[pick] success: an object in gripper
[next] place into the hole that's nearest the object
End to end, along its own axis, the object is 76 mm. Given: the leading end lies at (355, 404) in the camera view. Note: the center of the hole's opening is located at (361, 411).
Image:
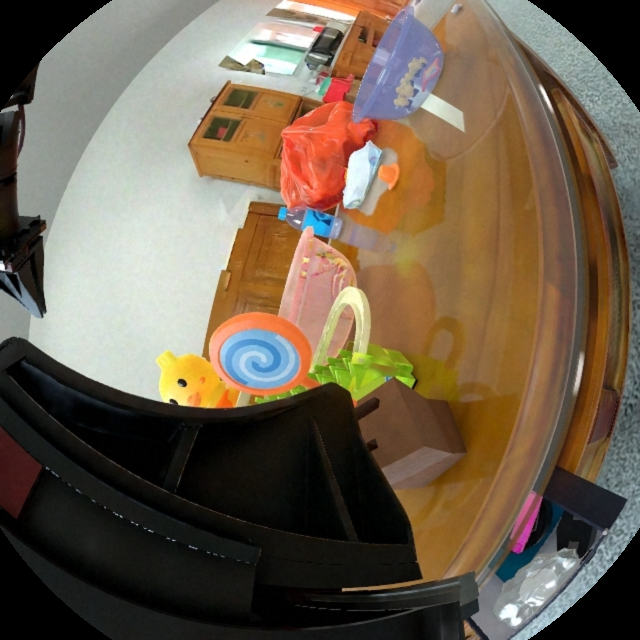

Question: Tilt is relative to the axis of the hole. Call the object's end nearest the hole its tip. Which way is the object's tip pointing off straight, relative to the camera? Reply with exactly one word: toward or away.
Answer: toward
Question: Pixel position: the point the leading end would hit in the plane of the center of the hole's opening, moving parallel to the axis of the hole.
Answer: (368, 410)
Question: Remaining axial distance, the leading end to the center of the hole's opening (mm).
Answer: 12 mm
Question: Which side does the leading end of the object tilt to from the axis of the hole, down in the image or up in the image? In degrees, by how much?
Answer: 0°
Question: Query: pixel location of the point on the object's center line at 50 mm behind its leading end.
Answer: (268, 362)
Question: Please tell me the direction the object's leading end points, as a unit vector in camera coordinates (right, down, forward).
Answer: [0.77, 0.49, 0.40]
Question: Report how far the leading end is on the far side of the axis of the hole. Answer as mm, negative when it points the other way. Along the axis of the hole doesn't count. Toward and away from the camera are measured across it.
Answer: -4
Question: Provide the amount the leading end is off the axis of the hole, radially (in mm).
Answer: 4 mm
